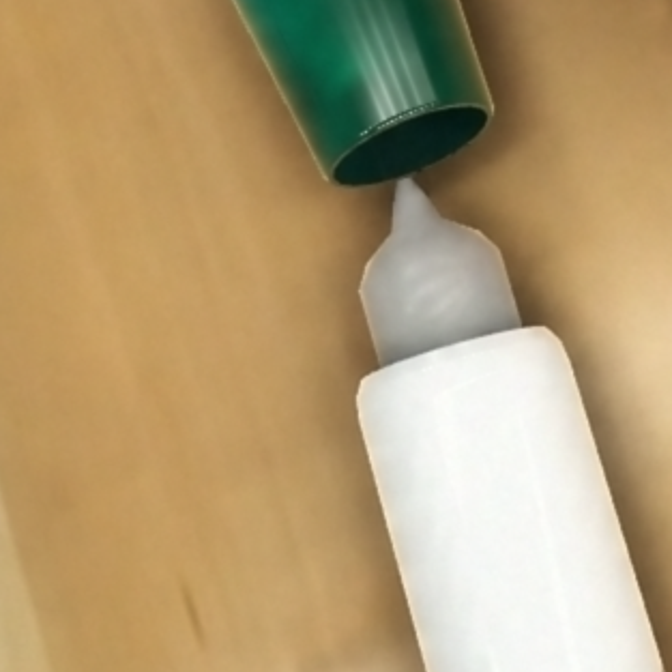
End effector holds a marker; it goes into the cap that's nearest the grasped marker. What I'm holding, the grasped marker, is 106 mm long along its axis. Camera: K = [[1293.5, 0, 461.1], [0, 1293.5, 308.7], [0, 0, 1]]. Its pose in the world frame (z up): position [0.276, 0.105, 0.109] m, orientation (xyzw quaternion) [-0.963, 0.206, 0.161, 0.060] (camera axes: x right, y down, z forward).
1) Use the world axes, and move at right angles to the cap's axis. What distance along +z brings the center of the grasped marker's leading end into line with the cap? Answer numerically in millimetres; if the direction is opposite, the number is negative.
-2.5
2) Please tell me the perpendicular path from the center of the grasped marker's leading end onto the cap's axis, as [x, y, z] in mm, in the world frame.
[0.9, 0.0, -2.5]
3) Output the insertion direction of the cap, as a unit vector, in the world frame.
[0.00, 1.00, 0.00]
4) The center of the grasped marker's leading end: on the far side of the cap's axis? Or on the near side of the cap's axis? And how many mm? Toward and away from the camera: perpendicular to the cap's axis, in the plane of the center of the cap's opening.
near side, 2.2 mm
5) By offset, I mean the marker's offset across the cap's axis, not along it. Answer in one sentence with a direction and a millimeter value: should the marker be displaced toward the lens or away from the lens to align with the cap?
It should be displaced 2.2 mm away from the lens.
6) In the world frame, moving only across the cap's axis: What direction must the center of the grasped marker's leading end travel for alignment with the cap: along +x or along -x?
+x
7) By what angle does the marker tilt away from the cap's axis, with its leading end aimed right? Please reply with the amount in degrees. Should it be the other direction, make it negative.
6
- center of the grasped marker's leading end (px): (404, 180)
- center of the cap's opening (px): (411, 147)
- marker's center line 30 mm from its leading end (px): (507, 538)
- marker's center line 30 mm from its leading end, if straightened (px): (547, 524)
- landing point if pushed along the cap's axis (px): (390, 147)
